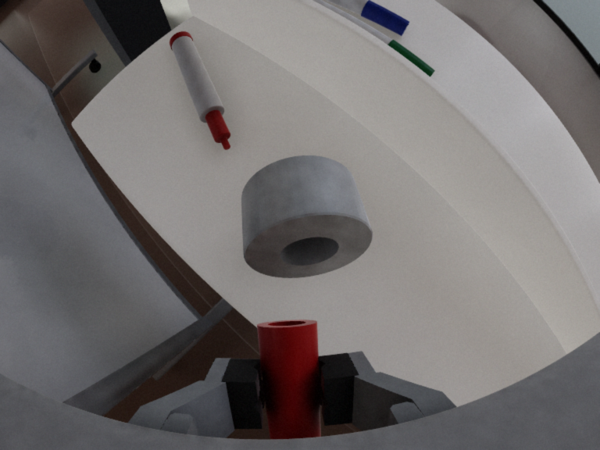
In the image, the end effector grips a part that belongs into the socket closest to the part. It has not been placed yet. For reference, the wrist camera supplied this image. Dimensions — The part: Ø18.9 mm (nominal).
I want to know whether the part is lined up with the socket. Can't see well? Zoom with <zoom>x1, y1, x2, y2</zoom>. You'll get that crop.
<zoom>140, 140, 450, 450</zoom>
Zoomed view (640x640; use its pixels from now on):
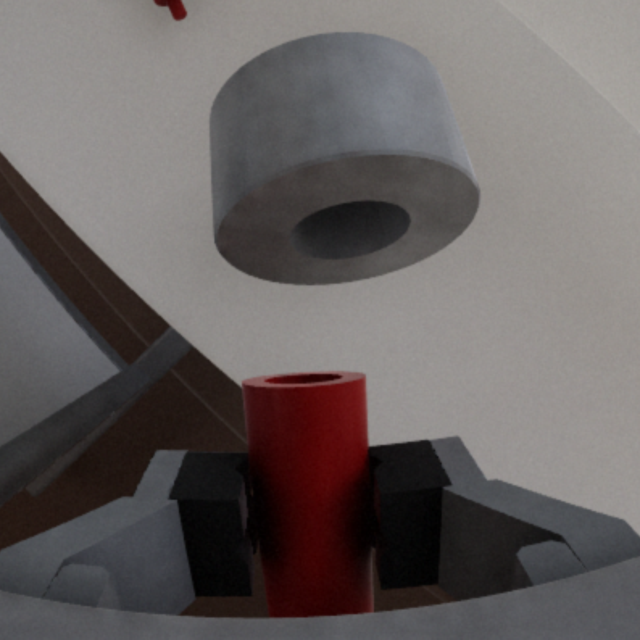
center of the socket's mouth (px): [350, 232]
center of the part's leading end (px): [303, 378]
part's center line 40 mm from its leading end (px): [320, 607]
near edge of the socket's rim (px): [349, 202]
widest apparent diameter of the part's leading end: 125 px
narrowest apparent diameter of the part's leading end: 14 px
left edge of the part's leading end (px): [242, 380]
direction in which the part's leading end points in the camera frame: [-0.06, -0.97, 0.24]
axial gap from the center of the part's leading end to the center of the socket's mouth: 24 mm
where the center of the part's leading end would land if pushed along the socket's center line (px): [285, 239]
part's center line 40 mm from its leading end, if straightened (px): [343, 634]
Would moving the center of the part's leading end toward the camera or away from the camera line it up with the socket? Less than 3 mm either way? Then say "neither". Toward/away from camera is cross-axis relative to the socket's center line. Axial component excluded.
neither
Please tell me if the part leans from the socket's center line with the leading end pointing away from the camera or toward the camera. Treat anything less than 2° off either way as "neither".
toward
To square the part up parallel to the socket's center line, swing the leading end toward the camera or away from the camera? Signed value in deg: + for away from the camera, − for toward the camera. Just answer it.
19
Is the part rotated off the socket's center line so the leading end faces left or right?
right
